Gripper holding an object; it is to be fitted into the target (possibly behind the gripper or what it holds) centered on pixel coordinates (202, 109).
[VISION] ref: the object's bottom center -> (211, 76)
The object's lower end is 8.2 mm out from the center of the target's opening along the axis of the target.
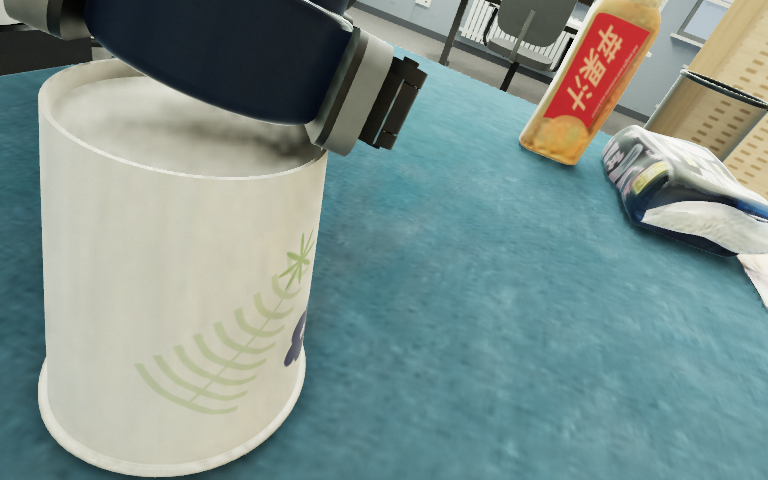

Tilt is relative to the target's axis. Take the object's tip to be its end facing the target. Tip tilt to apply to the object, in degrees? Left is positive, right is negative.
-13°
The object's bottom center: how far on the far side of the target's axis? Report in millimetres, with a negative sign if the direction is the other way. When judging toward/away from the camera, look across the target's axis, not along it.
-2.8
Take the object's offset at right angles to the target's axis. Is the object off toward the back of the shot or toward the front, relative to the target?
Toward the front
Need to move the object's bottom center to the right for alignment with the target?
No
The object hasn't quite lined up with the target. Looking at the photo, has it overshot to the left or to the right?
It has overshot to the right.
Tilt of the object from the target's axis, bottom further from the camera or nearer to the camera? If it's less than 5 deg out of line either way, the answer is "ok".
Nearer
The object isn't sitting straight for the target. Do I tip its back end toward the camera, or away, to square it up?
Toward
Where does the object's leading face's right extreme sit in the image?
(310, 117)
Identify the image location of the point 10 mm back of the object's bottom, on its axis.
(228, 24)
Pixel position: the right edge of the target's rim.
(324, 129)
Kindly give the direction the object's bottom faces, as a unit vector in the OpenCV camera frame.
[-0.46, 0.80, 0.38]
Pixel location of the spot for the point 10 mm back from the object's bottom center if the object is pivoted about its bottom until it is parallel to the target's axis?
(215, 21)
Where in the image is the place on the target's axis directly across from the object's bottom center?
(204, 69)
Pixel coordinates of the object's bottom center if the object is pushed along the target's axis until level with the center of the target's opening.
(209, 116)
